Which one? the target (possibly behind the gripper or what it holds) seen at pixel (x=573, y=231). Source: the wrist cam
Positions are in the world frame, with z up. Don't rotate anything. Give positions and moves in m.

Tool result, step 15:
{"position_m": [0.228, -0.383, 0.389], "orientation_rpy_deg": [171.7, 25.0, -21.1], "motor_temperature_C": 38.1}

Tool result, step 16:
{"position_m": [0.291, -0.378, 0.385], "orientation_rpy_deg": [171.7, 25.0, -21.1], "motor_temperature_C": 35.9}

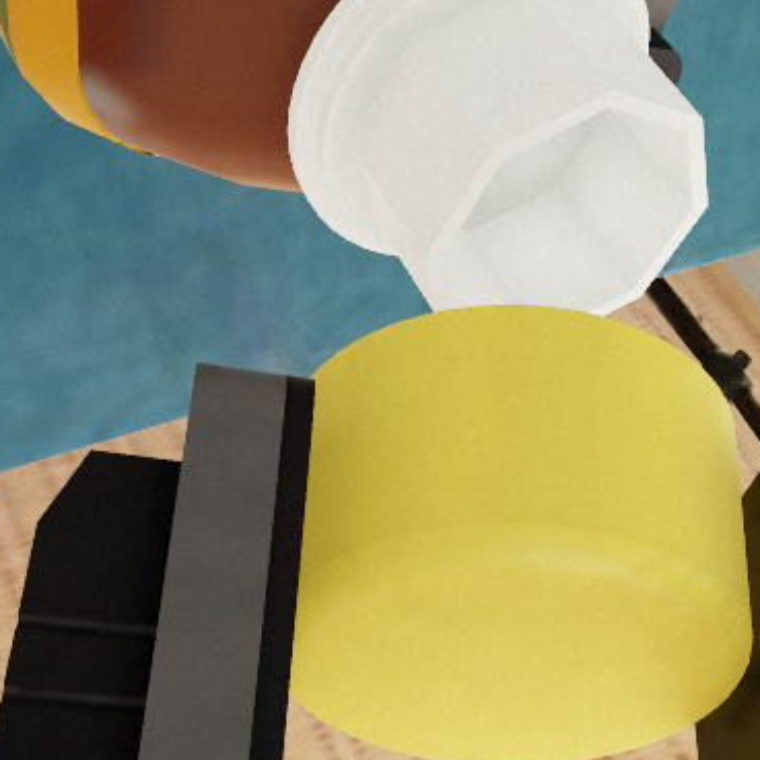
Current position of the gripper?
[0.291, -0.378, 0.385]
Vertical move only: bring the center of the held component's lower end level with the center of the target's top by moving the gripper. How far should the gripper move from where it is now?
[0.000, 0.000, -0.017]
